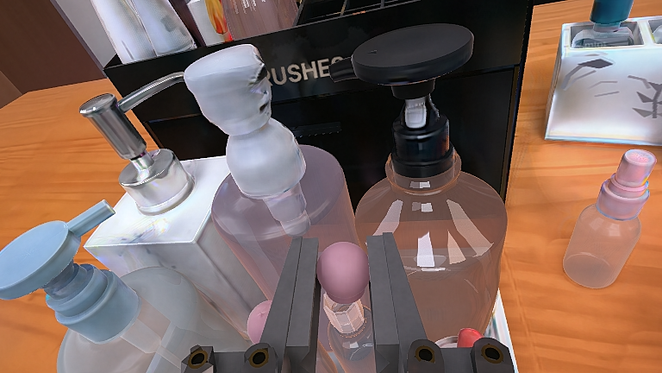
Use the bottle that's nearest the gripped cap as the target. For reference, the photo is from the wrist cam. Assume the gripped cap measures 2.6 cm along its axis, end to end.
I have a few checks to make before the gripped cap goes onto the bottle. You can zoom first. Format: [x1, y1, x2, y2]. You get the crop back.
[300, 240, 410, 350]
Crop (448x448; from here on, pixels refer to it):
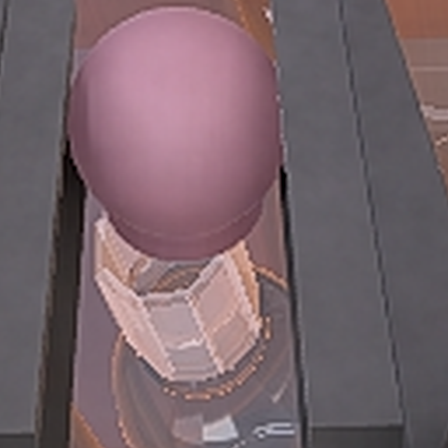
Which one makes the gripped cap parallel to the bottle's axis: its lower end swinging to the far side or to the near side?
far side
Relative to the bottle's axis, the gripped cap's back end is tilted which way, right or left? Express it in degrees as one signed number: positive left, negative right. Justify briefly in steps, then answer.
Lower end at (183, 193)
20 mm back along its center line: (174, 77)
If it were straight, that would be at (145, 97)
The difference has a component of 35.2 px right
At about 9.05 px/mm, that's 35.2 / 9.05 = 3.9 mm
Its back end leans asin(3.9 / 20) = 11° that way, so its lower end points left
Answer: -11
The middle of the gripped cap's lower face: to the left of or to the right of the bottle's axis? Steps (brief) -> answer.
Lower end at (183, 193), bottle at (161, 235)
Gap along the axis ≈ 8.6 mm
Pushed straight on, it lands at (198, 230)
Its miss has a component of 36.3 px right
Scale that way ≈ 8.1 px/mm
Offset = 36.3 / 8.1 = 4.5 mm
Answer: right
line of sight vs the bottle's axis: 32°
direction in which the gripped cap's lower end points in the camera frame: [0.07, 0.81, 0.58]
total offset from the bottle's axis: 4.7 mm
